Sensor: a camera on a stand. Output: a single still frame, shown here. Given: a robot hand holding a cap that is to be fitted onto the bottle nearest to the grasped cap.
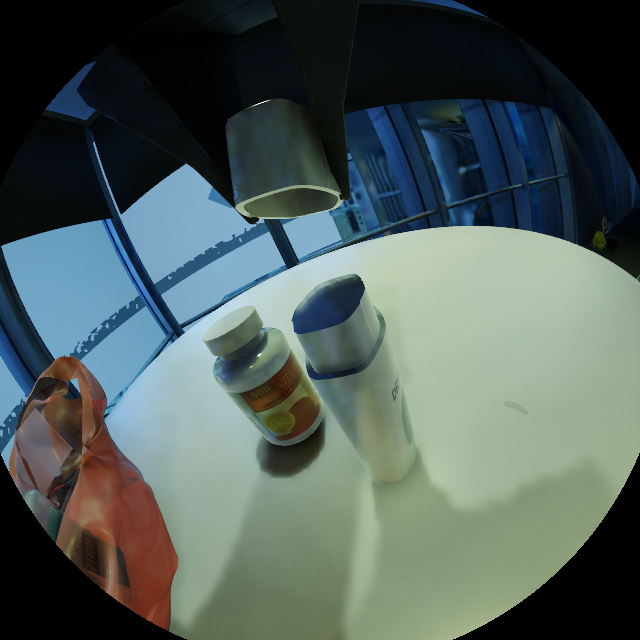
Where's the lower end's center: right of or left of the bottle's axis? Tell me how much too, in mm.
Right, 1.8 mm
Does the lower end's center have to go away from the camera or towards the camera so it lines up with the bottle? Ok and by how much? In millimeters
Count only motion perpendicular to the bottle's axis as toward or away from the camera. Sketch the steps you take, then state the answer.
Lower end at [295, 206], bottle at [329, 298]
Gap along the axis ≈ 32.0 mm
Pushed straight on, it lands at [332, 293]
Its miss has a component of 2.8 px away from the camera
Scale that way ≈ 1.02 px/mm
Offset = 2.8 / 1.02 = 2.7 mm
=> Towards, 2.7 mm
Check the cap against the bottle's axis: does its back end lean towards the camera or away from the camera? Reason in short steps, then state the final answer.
If it were straight, the cap would be seen about 93° from end-on
It's seen about 102° from end-on
Its back end leans 102 - 93 = 9° away from the camera, so its lower end points towards the camera
=> Away
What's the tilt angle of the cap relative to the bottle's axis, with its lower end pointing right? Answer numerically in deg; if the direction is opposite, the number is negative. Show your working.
Lower end at [295, 206]
20 mm back along its center line: [285, 151]
If it were straight, that would be at [271, 152]
The difference has a component of 13.5 px right
At about 3.14 px/mm, that's 13.5 / 3.14 = 4.3 mm
Its back end leans asin(4.3 / 20) = 12° that way, so its lower end points left
=> -12
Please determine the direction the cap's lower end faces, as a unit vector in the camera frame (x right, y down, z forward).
[0.18, 0.95, 0.27]
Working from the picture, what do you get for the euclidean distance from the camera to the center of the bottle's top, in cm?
8.0 cm
